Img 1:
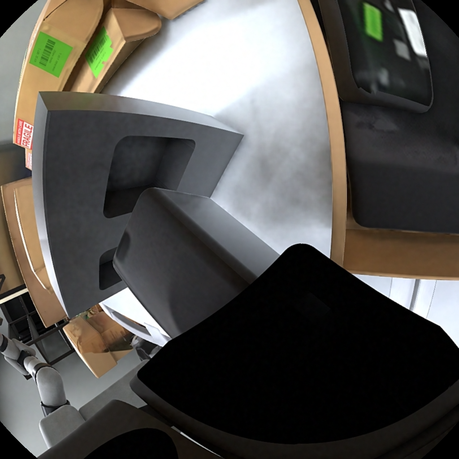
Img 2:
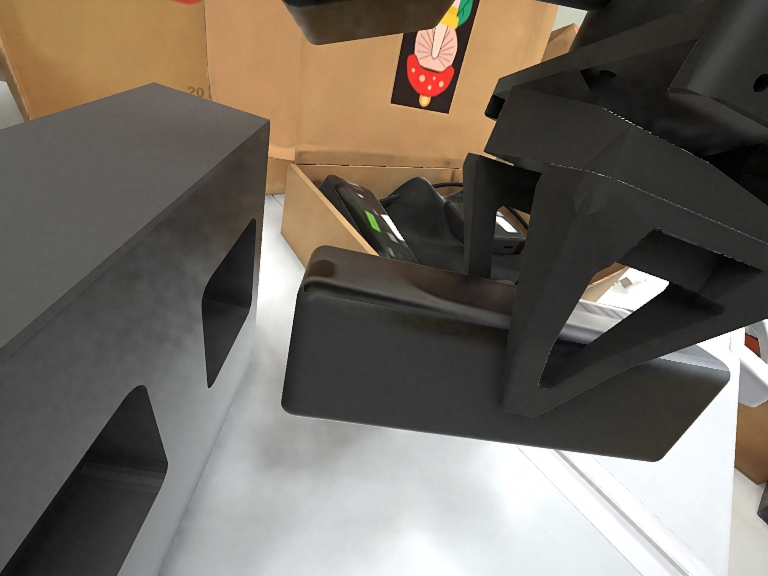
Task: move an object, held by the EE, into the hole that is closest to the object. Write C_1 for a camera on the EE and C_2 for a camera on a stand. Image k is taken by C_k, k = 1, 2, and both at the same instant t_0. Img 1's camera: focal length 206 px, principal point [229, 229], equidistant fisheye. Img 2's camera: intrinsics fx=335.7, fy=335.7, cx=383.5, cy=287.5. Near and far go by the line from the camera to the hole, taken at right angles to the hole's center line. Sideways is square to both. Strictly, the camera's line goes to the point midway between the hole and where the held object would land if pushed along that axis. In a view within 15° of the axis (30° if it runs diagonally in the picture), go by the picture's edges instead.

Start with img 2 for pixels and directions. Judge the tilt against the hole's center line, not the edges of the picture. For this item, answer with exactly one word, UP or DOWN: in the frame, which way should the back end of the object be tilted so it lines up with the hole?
DOWN
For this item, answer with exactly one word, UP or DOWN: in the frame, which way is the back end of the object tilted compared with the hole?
UP
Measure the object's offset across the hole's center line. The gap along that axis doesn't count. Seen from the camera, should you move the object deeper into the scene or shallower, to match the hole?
Deeper
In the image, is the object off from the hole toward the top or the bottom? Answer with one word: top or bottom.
bottom
